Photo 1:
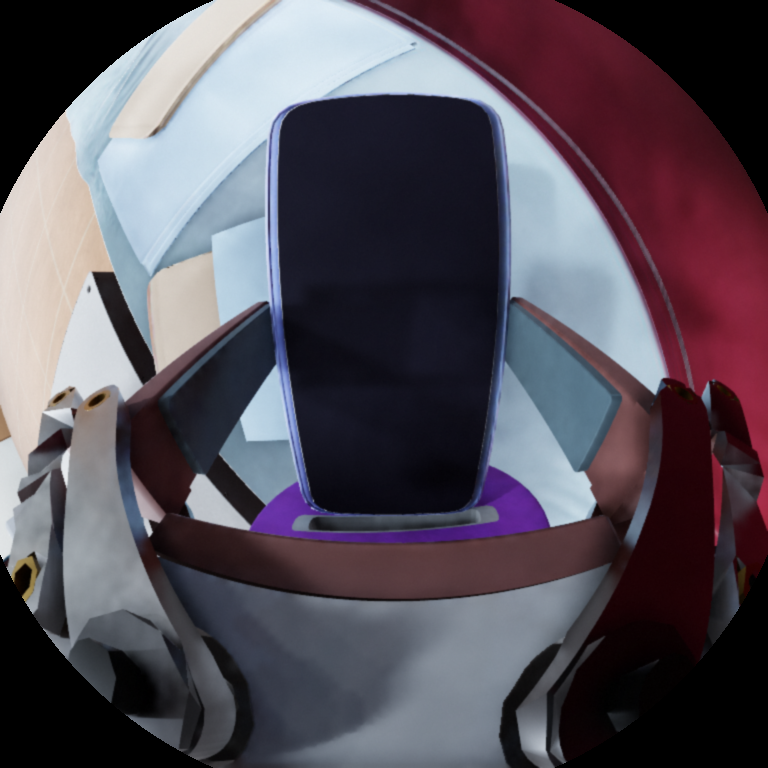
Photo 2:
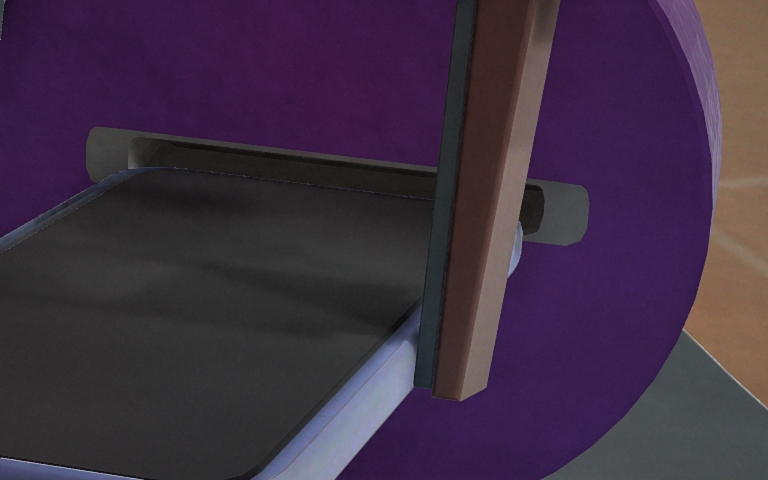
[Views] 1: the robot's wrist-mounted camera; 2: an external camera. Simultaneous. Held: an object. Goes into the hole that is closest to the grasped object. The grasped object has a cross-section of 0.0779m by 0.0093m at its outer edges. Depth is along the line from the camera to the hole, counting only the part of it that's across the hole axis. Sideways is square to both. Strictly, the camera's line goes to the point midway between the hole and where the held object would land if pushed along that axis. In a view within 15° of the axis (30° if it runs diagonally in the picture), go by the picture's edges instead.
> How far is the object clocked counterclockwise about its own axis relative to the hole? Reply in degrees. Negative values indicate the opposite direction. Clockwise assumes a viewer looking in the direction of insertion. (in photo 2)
+1

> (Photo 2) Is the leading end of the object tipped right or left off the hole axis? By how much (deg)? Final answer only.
Right, 7 degrees

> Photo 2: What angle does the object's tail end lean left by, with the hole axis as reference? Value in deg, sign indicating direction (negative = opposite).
+7

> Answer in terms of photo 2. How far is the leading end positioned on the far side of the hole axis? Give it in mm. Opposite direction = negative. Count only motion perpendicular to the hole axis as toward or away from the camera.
+2

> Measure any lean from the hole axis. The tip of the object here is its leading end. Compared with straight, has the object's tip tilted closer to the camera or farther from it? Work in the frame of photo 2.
Farther from the camera.

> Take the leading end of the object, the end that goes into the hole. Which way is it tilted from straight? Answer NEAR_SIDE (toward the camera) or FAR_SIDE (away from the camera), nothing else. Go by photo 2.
FAR_SIDE
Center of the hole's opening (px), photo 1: [393, 522]
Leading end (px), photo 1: [392, 510]
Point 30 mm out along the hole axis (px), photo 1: [386, 467]
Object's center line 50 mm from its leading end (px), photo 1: [391, 411]
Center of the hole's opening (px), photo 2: [333, 186]
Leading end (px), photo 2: [327, 206]
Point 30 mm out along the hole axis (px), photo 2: [299, 242]
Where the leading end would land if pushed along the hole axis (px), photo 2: [333, 197]
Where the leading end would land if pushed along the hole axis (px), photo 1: [393, 519]
